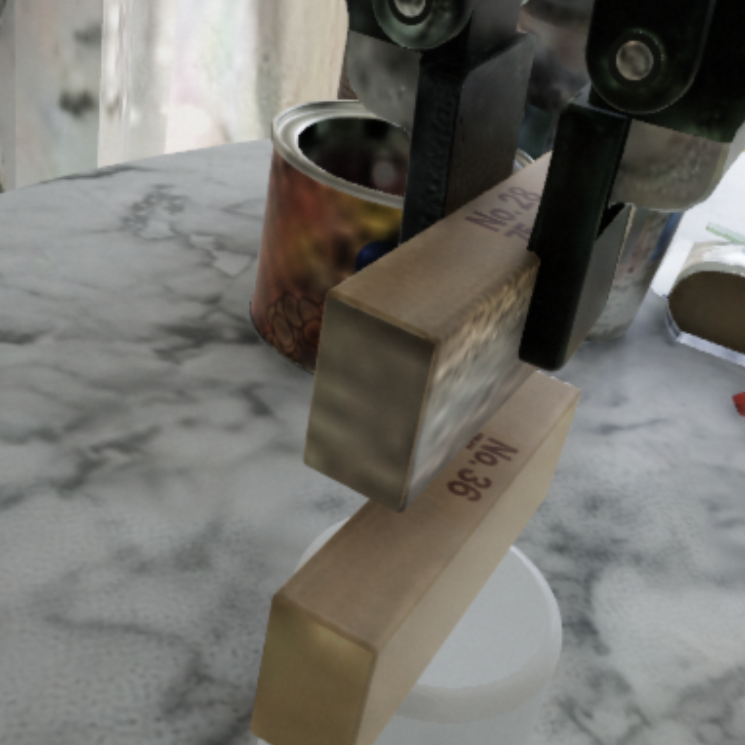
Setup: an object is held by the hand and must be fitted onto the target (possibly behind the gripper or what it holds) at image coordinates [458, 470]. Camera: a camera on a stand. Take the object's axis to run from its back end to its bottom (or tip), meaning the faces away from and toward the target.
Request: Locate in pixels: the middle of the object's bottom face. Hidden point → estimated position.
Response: [483, 363]

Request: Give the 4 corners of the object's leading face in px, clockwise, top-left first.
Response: [298, 465], [536, 263], [610, 293], [400, 518]

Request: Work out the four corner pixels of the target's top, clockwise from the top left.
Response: [264, 593], [508, 355], [587, 388], [377, 657]

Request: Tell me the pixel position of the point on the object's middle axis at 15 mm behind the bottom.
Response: [505, 276]

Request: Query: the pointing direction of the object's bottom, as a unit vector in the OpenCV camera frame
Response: [-0.18, 0.82, 0.54]

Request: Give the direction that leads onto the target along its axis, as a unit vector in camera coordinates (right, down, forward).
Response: [-0.21, 0.85, 0.49]

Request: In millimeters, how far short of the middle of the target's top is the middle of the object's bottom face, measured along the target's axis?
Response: 12 mm

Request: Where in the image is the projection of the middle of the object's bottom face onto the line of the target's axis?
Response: [477, 402]

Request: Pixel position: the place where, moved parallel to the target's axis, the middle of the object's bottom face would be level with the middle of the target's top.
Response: [465, 428]

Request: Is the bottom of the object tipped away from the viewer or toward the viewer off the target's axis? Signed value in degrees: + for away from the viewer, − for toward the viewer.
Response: 3

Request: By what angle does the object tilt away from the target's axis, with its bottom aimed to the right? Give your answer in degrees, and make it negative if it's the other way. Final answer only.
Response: 1

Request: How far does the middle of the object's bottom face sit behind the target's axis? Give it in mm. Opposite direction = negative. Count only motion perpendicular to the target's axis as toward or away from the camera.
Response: 11

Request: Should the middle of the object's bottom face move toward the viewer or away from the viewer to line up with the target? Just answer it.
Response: toward

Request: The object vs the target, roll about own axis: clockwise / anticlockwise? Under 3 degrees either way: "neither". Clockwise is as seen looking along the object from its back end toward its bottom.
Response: neither
